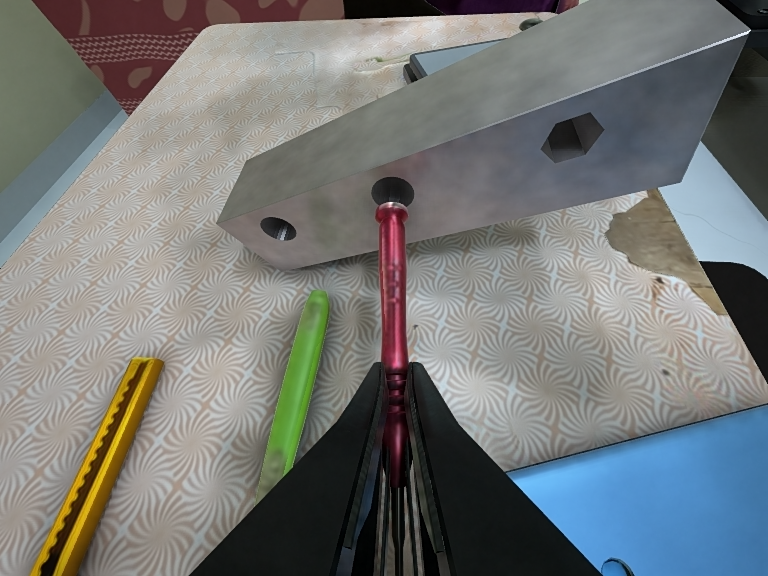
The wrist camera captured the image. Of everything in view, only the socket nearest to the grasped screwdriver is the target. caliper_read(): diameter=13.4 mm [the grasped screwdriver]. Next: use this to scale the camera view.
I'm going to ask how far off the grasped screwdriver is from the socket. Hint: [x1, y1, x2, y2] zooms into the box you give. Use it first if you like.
[310, 130, 470, 290]
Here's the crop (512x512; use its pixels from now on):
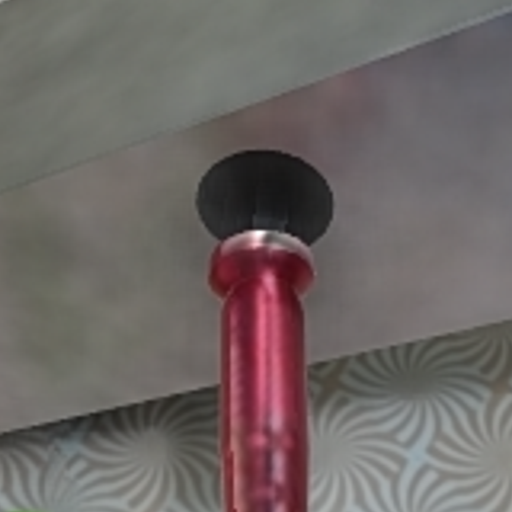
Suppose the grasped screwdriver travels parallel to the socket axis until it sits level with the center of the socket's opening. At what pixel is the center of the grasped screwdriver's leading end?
(265, 218)
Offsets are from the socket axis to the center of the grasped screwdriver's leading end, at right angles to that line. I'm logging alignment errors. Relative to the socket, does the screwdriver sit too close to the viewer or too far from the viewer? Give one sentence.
It sits too far from the viewer.
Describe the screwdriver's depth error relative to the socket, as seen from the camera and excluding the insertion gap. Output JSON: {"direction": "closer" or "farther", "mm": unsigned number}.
{"direction": "farther", "mm": 2.0}
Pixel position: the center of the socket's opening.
(264, 206)
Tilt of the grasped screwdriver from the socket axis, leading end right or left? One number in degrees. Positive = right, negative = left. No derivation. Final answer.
-5.7
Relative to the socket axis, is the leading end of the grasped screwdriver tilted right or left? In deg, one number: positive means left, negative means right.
5.7
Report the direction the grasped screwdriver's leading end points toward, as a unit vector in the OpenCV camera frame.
[-0.01, -0.92, 0.40]
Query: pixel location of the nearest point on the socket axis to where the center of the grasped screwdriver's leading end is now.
(260, 247)
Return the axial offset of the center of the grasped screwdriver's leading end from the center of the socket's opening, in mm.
7.3 mm
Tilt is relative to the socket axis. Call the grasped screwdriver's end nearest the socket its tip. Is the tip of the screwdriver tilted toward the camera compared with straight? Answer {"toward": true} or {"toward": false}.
{"toward": true}
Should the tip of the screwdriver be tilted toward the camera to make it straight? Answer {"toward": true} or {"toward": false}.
{"toward": false}
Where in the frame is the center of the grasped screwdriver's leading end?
(260, 258)
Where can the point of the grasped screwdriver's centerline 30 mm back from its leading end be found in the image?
(265, 468)
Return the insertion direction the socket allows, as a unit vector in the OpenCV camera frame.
[0.09, -0.87, 0.49]
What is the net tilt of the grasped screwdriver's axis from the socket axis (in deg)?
8.1 degrees
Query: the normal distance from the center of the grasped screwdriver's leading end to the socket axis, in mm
2.0 mm
